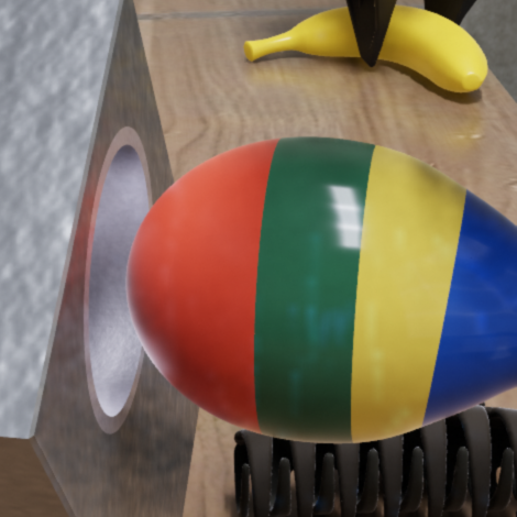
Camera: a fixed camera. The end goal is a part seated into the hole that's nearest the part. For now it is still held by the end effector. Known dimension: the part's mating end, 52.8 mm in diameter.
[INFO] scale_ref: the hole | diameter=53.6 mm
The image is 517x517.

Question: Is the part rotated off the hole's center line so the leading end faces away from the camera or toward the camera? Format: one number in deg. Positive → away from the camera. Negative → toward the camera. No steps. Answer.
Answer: -1
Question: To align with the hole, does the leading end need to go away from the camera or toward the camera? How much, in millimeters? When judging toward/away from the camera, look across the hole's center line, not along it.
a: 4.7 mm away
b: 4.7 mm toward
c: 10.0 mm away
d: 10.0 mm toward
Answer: a
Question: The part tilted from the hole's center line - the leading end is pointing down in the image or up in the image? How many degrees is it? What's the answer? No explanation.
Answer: up, 3°
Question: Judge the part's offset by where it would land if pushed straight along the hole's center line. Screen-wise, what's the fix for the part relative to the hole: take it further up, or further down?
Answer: Take it further down on the screen.
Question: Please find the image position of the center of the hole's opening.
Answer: (122, 281)
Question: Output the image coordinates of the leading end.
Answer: (128, 269)
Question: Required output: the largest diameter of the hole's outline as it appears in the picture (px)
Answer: 271 px
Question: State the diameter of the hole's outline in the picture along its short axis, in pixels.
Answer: 60 px
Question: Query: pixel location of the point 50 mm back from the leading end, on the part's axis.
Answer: (389, 299)
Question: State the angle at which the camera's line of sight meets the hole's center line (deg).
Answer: 77°
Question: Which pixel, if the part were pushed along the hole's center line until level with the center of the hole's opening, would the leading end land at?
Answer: (117, 268)
